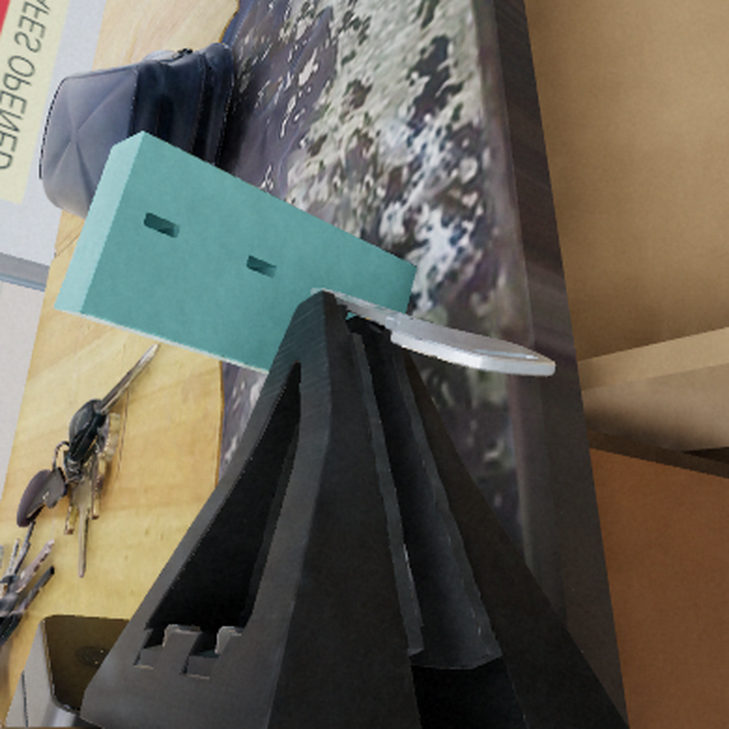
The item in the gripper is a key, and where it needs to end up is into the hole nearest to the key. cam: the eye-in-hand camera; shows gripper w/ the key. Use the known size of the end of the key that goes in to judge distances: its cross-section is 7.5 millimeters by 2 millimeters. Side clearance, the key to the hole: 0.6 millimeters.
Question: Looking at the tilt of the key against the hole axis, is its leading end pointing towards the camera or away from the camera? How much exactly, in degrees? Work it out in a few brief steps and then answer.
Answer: Leading end at (315, 290)
50 mm back along its center line: (466, 346)
If it were straight, that would be at (494, 295)
The difference has a component of 22.9 px towards the camera
At about 4.18 px/mm, that's 22.9 / 4.18 = 5.5 mm
Its tail end leans asin(5.5 / 50) = 6° that way, so its leading end points away from the camera
Answer: Away, 6°
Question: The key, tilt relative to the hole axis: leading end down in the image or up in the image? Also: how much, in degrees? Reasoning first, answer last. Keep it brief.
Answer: Leading end at (315, 290)
50 mm back along its center line: (466, 346)
If it were straight, that would be at (494, 295)
The difference has a component of 50.6 px down in the image
At about 6.25 px/mm, that's 50.6 / 6.25 = 8.1 mm
Its tail end leans asin(8.1 / 50) = 9° that way, so its leading end points up in the image
Answer: Up, 9°
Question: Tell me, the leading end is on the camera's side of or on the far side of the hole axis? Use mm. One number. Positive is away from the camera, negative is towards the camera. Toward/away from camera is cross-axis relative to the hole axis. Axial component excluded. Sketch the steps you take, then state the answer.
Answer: Leading end at (315, 290), hole at (261, 266)
Gap along the axis ≈ 24.4 mm
Pushed straight in, it lands at (259, 289)
Its miss has a component of 1.6 px towards the camera
Scale that way ≈ 3.39 px/mm
Offset = 1.6 / 3.39 = 0.5 mm
Answer: -0.5
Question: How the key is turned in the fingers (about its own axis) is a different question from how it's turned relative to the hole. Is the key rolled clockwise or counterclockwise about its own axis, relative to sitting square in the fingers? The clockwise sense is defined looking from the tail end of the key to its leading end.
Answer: Counterclockwise
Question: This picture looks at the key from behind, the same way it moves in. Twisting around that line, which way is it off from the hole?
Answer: Counterclockwise.
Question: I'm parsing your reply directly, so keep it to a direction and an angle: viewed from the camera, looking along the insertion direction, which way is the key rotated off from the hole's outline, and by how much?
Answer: counterclockwise 12°
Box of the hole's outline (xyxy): [245, 254, 277, 278]
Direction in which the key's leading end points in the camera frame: [-0.48, -0.15, 0.86]
